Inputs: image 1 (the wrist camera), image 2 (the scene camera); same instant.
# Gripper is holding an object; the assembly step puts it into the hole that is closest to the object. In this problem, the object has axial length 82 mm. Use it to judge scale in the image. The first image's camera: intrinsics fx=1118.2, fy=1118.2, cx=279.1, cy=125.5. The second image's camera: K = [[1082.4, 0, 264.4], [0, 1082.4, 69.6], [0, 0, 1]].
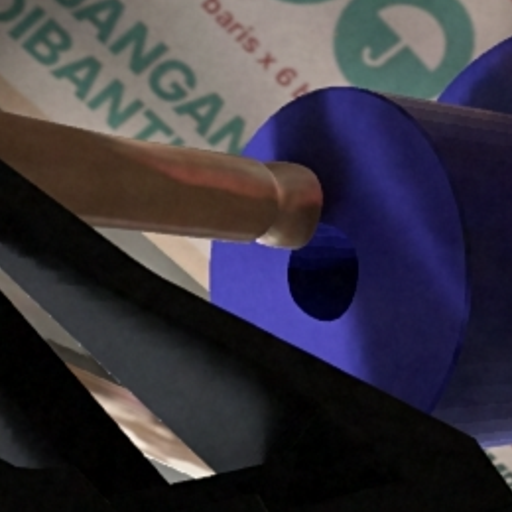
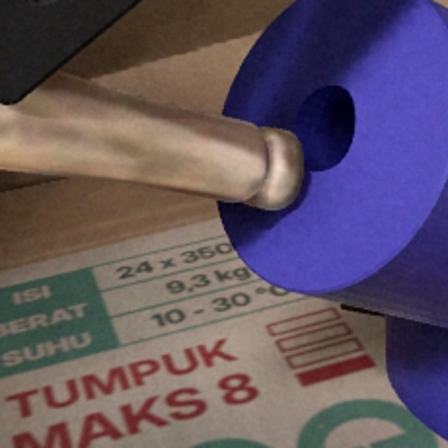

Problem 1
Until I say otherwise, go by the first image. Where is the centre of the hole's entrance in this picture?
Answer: (321, 271)
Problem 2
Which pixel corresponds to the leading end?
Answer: (295, 206)
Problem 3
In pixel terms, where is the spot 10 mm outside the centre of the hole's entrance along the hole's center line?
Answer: (274, 270)
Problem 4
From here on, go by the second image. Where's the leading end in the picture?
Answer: (279, 170)
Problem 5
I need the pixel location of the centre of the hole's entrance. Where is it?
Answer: (323, 128)
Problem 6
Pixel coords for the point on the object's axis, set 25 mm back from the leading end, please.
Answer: (174, 148)
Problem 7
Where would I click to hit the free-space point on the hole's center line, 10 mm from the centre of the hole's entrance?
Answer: (286, 113)
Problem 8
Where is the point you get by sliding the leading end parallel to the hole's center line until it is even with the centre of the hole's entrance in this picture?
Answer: (287, 173)
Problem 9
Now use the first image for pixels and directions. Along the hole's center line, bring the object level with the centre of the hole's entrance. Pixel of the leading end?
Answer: (305, 207)
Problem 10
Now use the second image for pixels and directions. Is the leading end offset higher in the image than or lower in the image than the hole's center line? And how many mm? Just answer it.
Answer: 10.1 mm lower
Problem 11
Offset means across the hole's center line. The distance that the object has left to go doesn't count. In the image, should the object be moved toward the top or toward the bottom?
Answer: Top
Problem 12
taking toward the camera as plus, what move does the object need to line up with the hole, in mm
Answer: +5.0 mm
